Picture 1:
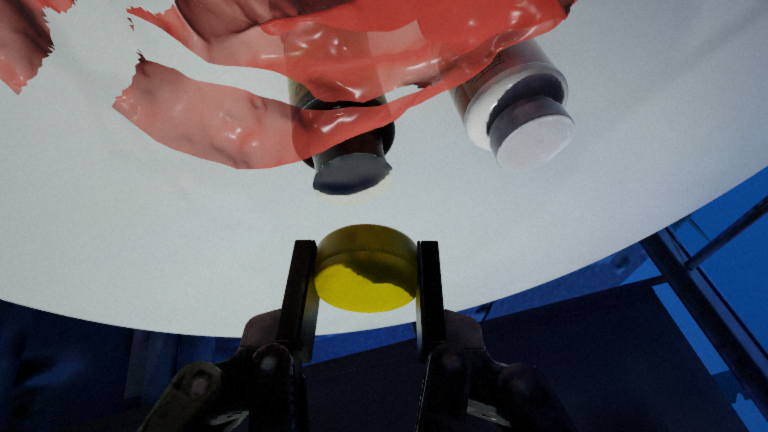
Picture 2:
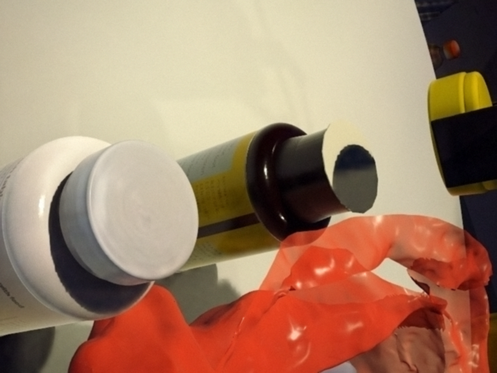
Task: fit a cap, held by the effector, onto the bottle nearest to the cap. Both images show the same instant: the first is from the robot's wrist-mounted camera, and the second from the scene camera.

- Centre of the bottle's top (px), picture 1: (353, 182)
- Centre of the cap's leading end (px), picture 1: (367, 255)
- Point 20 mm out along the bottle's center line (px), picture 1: (361, 219)
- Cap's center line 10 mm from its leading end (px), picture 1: (367, 278)
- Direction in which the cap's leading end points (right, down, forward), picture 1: [0.01, -0.77, 0.64]
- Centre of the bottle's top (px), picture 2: (351, 165)
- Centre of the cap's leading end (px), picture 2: (443, 138)
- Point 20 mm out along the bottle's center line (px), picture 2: (399, 152)
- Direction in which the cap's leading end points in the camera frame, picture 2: [-0.88, 0.16, 0.45]
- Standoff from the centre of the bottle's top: 37.1 mm
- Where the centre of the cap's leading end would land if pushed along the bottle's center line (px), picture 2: (351, 165)
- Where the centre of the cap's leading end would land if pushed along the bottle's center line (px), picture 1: (353, 182)
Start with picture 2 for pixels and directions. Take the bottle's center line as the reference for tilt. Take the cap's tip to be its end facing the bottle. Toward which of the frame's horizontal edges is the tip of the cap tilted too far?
Toward the top edge
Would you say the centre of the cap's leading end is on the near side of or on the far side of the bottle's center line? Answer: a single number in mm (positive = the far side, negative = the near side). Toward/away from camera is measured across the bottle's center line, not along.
0.3
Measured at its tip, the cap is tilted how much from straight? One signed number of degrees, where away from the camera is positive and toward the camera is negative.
-12.2°
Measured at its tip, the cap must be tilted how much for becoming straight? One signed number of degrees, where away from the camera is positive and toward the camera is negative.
+12.2°
